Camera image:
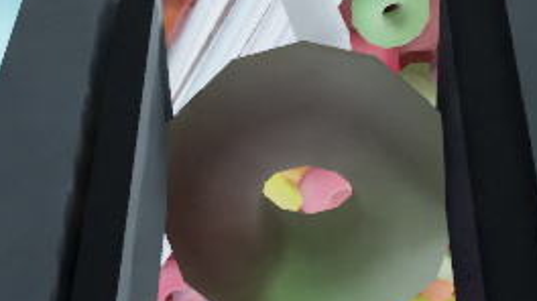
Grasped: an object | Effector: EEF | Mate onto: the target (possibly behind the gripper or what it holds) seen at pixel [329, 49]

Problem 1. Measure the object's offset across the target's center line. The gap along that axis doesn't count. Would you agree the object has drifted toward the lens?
No

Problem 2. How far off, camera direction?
4 mm too far from the camera.

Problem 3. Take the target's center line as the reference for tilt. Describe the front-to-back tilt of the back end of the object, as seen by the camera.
Leaning toward the camera

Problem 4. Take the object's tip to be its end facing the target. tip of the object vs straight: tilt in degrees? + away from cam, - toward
+12°

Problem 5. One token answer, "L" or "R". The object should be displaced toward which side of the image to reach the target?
R

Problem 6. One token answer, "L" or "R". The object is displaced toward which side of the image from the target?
L

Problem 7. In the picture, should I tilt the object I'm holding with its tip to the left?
Yes
